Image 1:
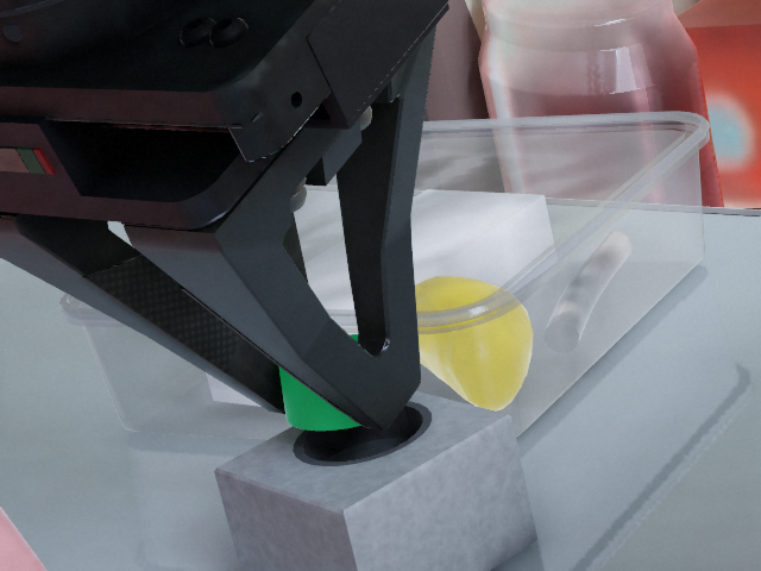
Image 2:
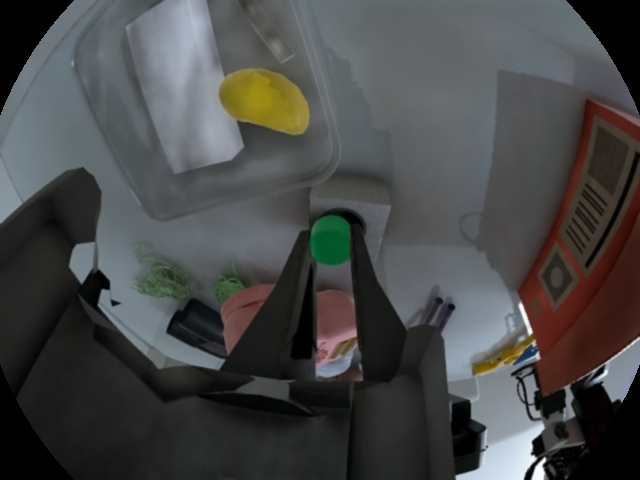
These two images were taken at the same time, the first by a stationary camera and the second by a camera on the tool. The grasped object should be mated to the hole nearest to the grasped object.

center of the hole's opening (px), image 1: [362, 432]
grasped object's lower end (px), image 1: [342, 411]
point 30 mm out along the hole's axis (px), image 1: [327, 286]
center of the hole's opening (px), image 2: [341, 229]
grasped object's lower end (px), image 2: [332, 233]
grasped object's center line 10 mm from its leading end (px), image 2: [331, 245]
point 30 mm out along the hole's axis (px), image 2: [339, 275]
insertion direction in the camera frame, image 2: [0.09, -0.68, 0.73]
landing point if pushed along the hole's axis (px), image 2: [332, 229]
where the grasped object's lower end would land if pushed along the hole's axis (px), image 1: [346, 428]

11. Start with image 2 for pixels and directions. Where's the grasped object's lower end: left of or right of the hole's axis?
left

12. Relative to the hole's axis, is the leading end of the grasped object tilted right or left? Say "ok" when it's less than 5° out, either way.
ok

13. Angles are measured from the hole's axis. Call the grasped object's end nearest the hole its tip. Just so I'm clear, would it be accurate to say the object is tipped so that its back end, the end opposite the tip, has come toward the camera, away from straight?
Yes

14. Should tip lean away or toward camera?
toward

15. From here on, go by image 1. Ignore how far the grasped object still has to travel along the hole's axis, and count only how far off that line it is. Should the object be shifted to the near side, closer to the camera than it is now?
Yes

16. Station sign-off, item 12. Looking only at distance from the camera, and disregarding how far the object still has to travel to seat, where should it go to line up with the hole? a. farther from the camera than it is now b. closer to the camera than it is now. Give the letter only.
b

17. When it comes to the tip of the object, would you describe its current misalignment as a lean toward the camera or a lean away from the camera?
Toward
